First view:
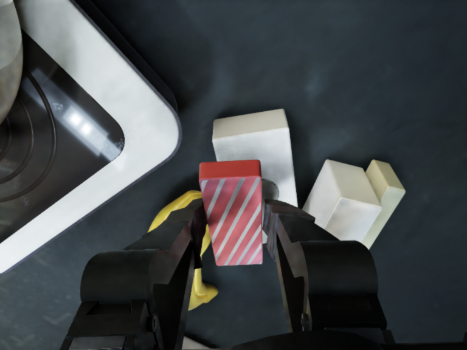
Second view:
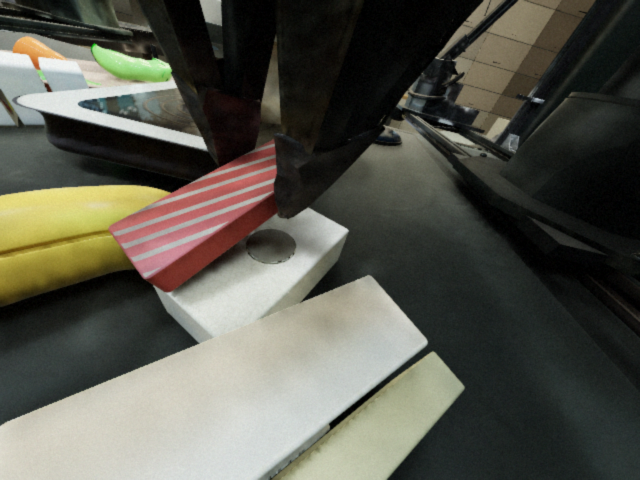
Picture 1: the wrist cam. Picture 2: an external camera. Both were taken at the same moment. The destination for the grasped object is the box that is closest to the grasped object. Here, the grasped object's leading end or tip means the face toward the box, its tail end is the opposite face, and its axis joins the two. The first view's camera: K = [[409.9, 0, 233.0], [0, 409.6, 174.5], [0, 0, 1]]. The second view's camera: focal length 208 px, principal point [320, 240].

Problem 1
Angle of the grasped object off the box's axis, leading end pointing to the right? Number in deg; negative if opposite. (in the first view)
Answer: +0.5
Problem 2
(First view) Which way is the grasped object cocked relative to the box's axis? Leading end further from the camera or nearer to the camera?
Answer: Nearer
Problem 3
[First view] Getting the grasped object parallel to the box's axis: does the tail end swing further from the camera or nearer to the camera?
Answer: Nearer
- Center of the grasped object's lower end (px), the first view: [235, 211]
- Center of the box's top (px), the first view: [260, 195]
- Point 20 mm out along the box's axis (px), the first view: [263, 221]
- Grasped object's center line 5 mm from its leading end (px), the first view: [235, 220]
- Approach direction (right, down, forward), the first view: [0.00, -0.56, 0.83]
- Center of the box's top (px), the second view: [272, 244]
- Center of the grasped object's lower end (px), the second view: [250, 200]
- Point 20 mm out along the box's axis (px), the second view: [275, 199]
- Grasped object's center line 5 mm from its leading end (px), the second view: [247, 189]
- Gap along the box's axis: 12.5 mm
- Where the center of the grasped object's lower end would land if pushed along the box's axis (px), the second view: [251, 226]
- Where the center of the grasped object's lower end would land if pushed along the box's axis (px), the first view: [234, 196]
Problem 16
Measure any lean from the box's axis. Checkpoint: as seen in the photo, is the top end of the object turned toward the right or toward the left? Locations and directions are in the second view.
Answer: left
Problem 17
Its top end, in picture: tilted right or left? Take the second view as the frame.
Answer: left
